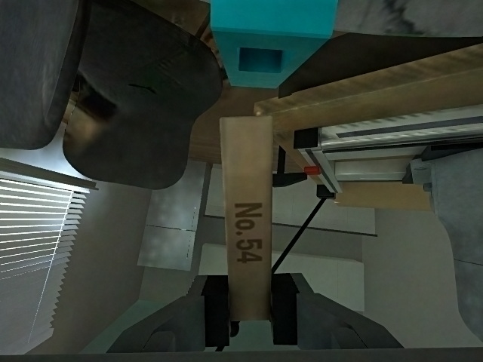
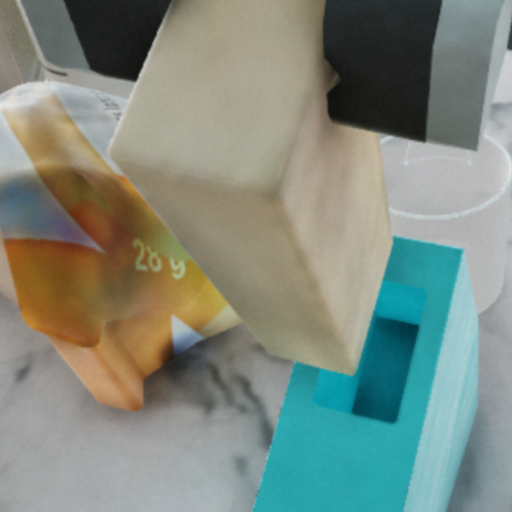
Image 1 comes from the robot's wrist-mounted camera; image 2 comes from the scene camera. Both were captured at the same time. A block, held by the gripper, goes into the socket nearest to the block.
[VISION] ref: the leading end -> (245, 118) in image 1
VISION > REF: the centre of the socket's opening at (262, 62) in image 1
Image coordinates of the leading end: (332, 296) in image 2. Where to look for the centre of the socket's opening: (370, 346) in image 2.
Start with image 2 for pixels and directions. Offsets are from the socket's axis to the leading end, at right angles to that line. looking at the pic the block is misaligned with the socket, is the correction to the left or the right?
to the right
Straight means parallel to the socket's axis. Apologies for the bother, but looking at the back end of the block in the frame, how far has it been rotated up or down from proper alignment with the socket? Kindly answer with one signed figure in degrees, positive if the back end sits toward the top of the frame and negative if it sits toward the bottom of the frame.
+2°
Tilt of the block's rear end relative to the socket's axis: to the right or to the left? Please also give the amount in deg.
right, 6 degrees
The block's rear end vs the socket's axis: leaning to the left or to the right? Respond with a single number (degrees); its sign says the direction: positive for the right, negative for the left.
6
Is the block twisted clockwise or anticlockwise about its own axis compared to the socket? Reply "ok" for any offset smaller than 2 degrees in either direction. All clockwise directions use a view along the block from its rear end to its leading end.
ok
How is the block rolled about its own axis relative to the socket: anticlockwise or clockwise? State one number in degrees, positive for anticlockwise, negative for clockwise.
-1
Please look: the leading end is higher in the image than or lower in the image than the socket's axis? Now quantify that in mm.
higher, 5.0 mm
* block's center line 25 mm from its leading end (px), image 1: (246, 188)
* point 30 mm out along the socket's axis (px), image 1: (255, 152)
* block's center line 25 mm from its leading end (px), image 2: (312, 244)
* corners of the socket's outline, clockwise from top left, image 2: (346, 272), (428, 289), (395, 424), (310, 404)
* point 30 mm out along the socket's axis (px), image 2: (337, 306)
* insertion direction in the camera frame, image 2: [0.16, 0.33, 0.93]
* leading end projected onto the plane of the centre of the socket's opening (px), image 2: (352, 321)
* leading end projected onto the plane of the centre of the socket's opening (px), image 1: (248, 58)
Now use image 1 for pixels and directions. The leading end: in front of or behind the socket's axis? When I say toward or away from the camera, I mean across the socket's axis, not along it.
in front
